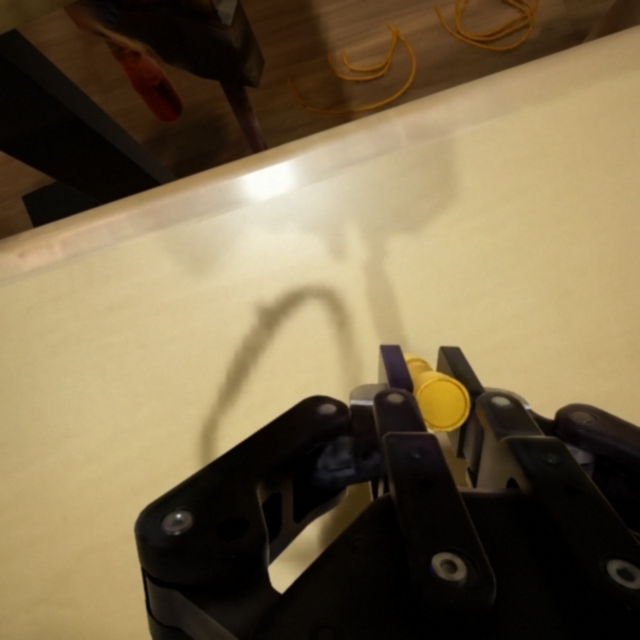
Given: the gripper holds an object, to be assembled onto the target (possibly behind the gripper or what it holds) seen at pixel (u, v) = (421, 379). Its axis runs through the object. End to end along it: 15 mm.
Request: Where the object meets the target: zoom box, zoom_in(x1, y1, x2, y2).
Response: zoom_in(350, 320, 470, 440)
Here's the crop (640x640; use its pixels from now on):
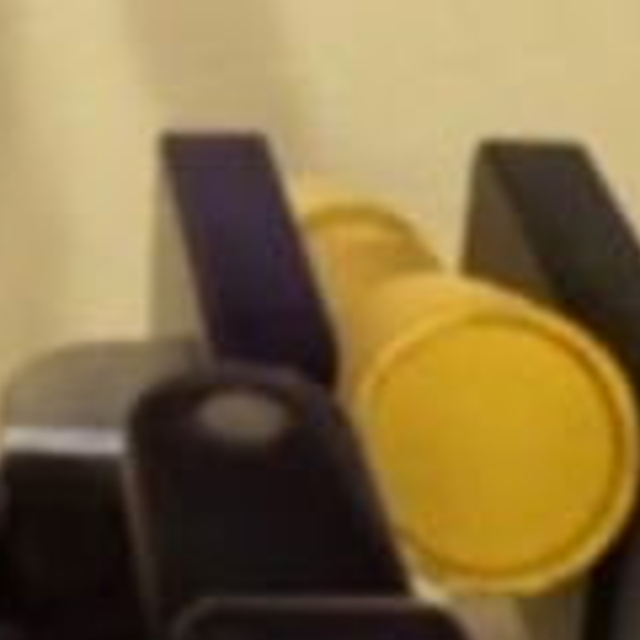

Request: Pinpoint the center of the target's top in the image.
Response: [381, 315]

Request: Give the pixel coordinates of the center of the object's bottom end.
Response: [434, 405]

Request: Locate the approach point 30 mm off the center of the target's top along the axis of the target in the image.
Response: [472, 371]

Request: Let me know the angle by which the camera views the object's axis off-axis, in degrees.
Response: 14°

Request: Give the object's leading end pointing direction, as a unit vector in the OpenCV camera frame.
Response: [0.04, 0.02, 1.00]

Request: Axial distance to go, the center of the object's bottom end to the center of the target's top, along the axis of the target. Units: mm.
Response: Hard to tell from nearly end-on: roughly 27 to 46 mm. A look from the side would help.

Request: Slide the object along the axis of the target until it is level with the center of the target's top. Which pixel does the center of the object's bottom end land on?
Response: [321, 323]

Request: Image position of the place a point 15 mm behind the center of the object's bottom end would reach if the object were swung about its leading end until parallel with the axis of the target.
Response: [494, 449]

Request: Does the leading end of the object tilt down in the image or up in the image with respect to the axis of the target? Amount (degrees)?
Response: 0°

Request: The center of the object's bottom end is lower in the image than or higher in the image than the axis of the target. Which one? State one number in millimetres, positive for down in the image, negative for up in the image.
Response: 0.6
